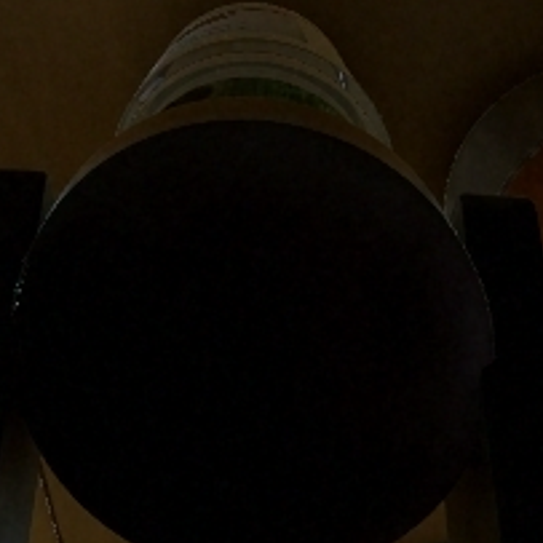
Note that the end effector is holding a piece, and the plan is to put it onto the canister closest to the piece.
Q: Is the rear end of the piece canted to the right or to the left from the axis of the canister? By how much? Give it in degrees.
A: 0°
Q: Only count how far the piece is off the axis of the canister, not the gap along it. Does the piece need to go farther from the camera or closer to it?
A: Closer to the camera, by 1.9 mm.
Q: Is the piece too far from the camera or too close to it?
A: Too far from the camera, by 1.9 mm.
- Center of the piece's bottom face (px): (244, 307)
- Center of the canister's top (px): (249, 202)
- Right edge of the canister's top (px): (397, 208)
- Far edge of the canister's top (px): (246, 340)
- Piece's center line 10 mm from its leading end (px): (244, 349)
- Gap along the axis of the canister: 33.6 mm
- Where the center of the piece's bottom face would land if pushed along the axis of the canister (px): (246, 215)
